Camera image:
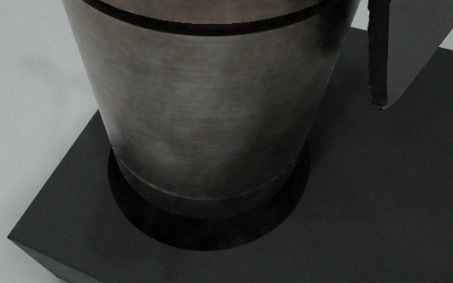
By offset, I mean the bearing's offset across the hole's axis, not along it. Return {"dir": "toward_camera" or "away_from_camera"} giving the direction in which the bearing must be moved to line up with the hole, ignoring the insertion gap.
{"dir": "toward_camera"}
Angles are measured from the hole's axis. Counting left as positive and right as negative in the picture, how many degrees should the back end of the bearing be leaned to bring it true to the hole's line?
3.9°
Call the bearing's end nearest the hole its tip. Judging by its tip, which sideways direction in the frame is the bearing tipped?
Left
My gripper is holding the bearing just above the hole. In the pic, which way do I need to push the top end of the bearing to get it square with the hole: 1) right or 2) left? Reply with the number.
2
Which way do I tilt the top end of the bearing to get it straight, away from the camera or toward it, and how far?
Away from the camera, 1.7 degrees
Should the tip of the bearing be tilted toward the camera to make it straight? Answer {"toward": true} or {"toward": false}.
{"toward": true}
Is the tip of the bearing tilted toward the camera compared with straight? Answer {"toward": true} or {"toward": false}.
{"toward": false}
